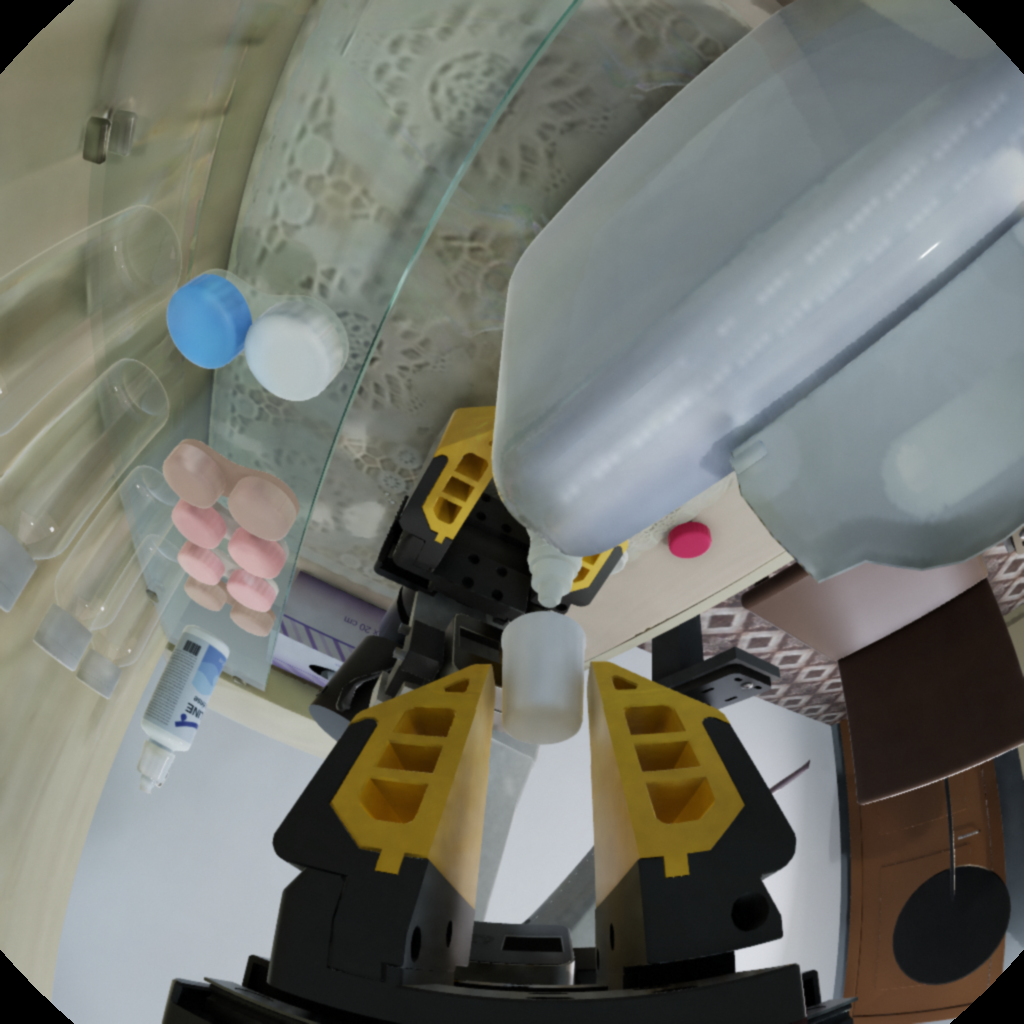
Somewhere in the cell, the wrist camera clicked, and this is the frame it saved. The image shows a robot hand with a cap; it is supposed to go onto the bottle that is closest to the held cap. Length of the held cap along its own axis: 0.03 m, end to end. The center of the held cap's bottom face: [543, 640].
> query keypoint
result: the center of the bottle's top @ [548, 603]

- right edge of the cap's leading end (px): [585, 642]
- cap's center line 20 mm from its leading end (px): [542, 695]
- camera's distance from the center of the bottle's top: 14.4 cm
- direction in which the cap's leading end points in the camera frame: [0.06, -0.52, 0.85]
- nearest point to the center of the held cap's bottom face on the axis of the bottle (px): [544, 639]
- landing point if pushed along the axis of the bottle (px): [548, 604]
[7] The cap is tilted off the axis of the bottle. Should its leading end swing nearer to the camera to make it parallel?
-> yes
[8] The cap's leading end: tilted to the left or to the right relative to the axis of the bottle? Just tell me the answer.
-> left
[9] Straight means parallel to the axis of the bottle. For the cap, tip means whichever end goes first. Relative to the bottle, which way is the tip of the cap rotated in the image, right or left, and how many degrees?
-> Left, 5 degrees
